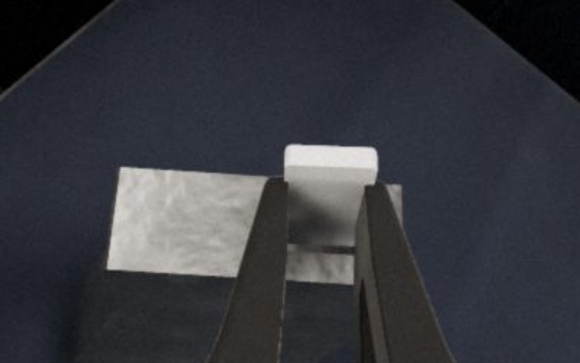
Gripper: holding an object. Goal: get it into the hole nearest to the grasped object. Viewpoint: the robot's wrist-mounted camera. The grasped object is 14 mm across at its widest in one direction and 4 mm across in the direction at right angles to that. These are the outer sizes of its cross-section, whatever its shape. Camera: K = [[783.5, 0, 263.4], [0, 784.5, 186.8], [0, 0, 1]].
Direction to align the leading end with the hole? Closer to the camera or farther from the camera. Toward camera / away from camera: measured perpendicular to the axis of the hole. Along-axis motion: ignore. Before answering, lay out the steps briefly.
Leading end at (320, 234), hole at (316, 230)
Gap along the axis ≈ 2.1 mm
Pushed straight in, it lands at (319, 238)
Its miss has a component of 7.3 px closer to the camera
Scale that way ≈ 5.05 px/mm
Offset = 7.3 / 5.05 = 1.4 mm
=> Farther
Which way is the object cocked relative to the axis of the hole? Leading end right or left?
Right
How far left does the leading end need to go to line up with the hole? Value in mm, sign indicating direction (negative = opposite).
1.0
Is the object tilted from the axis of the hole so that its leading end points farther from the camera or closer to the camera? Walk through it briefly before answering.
If it were straight, the object would be seen about 21° from end-on
It's seen about 26° from end-on
Its tail end leans 26 - 21 = 5° farther from the camera, so its leading end points closer to the camera
=> Closer
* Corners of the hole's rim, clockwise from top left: (266, 204), (366, 211), (367, 256), (264, 249)
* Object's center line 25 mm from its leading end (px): (330, 165)
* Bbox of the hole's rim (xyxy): [264, 204, 367, 256]
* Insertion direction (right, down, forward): [-0.05, 0.40, 0.92]
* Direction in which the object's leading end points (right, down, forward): [0.00, 0.48, 0.88]
